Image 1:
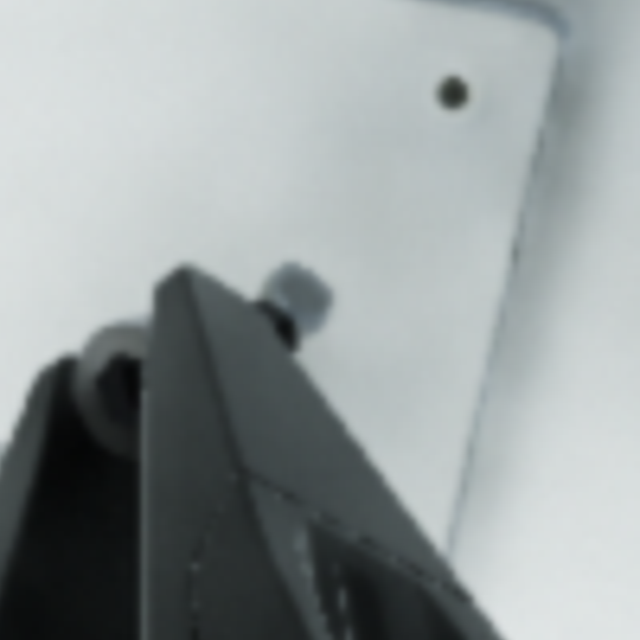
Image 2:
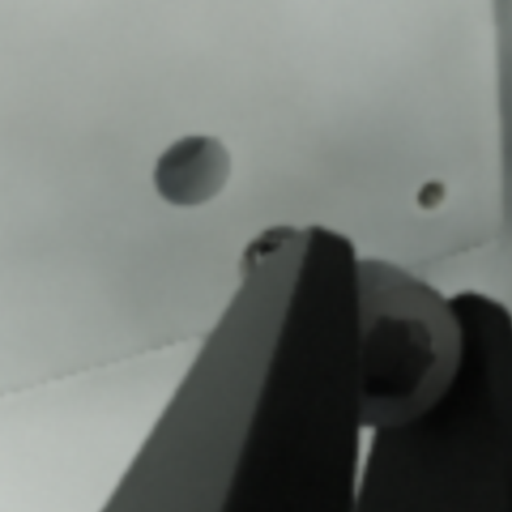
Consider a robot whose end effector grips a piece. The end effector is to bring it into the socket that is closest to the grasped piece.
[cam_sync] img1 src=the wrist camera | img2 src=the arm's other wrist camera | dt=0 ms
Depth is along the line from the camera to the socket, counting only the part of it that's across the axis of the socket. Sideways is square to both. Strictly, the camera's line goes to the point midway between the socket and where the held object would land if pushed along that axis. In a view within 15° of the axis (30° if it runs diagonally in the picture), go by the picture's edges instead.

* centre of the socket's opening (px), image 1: (295, 301)
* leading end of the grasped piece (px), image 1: (265, 337)
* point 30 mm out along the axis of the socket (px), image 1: (235, 389)
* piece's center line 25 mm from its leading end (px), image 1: (145, 385)
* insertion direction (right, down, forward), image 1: [0.33, -0.16, 0.93]
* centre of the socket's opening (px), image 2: (194, 171)
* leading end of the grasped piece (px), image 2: (277, 263)
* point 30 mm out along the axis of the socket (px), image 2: (283, 319)
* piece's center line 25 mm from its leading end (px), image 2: (380, 346)
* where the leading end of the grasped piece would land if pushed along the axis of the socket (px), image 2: (217, 169)
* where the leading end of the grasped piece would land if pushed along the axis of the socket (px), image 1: (303, 281)
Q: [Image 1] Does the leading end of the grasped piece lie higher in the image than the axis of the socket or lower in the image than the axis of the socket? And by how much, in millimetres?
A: higher, 3 mm
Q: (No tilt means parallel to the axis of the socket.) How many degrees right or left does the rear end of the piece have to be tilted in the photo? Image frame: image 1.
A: 14° right.
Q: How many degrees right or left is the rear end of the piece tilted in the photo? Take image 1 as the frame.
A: 14° left.
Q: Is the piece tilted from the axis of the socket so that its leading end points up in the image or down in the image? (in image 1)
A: down
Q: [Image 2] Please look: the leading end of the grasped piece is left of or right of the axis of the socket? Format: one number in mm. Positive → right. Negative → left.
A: 2
